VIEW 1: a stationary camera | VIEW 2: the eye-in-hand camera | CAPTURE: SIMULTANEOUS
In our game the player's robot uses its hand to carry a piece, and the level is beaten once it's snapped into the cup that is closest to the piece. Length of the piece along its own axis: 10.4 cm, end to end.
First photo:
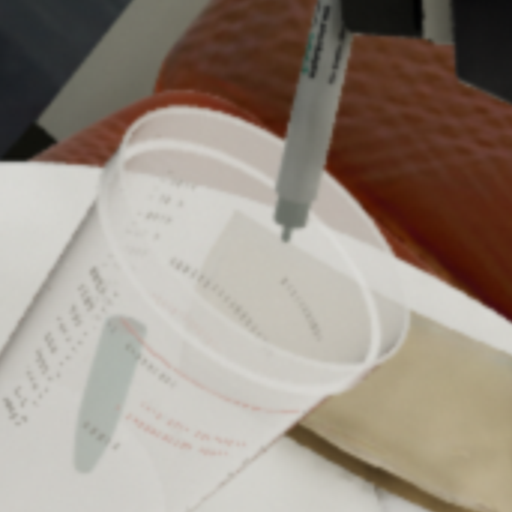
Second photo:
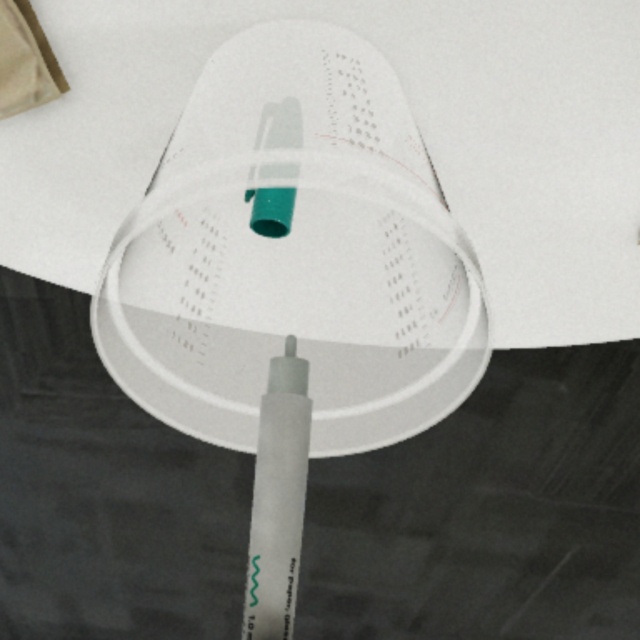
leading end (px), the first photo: [285, 242]
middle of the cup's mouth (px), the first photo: [272, 233]
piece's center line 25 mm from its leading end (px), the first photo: [303, 161]
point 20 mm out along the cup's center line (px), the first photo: [314, 185]
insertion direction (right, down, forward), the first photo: [-0.65, 0.64, 0.41]
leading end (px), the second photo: [291, 334]
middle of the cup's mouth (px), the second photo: [291, 345]
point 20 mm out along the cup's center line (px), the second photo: [288, 413]
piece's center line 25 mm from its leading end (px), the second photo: [283, 440]
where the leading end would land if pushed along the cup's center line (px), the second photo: [291, 333]
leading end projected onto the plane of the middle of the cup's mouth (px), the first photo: [284, 242]

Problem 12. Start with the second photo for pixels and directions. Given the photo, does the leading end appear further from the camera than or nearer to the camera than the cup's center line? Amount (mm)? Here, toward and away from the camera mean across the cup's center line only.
nearer, 4 mm

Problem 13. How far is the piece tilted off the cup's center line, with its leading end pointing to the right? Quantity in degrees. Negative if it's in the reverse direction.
+1

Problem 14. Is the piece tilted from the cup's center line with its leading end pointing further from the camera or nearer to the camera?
nearer

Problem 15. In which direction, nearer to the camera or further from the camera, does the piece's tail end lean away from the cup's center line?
further

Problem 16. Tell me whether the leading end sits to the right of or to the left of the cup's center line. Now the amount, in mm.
0 mm

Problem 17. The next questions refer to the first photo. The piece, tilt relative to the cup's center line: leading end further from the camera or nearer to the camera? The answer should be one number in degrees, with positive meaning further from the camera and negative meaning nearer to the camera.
-1

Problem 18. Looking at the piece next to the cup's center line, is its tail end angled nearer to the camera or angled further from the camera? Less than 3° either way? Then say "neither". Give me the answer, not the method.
neither

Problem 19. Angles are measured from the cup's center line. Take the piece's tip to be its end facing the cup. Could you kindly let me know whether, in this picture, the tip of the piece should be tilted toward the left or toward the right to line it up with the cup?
The tip should be tilted toward the left.
